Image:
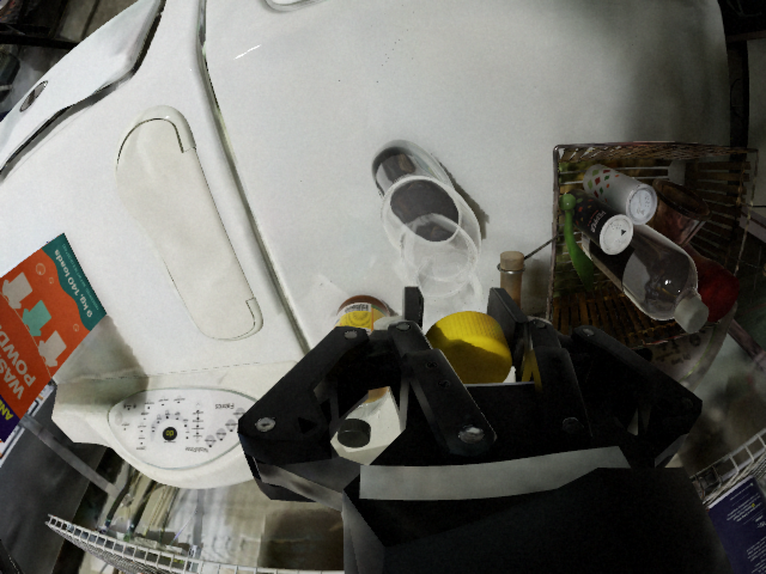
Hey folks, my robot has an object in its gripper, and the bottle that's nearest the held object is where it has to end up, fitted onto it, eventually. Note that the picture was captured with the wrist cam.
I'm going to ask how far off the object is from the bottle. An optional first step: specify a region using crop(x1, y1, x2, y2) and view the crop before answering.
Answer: crop(370, 240, 520, 390)
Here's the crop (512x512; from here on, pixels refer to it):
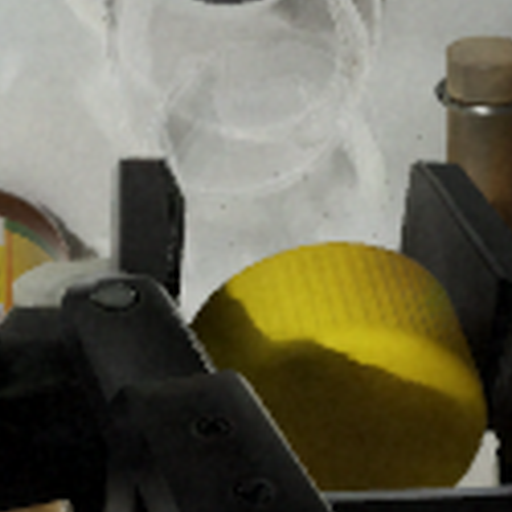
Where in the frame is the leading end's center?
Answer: [319, 357]
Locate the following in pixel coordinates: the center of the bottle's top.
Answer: [285, 222]
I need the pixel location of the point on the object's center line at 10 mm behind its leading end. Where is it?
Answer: [333, 413]
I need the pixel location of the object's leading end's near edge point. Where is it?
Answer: [287, 247]
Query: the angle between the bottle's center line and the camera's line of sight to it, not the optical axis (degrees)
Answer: 36
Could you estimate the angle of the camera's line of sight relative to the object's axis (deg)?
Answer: 42
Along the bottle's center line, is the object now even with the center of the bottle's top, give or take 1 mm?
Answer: No
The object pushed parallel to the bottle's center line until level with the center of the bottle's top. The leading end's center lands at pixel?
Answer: [297, 280]
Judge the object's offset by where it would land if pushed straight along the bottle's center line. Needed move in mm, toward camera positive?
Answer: 9.6 mm
